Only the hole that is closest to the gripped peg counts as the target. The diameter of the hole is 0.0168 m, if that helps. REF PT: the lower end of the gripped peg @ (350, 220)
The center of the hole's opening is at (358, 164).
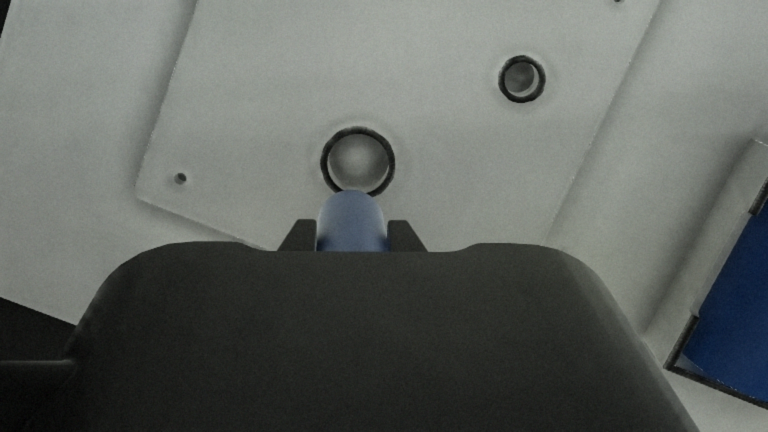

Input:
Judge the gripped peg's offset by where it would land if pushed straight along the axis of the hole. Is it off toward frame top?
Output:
No
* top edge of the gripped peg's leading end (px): (350, 189)
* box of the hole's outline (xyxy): [327, 134, 388, 194]
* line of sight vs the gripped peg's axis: 16.8°
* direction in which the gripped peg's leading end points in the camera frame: [-0.05, -0.28, 0.96]
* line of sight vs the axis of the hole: 12.8°
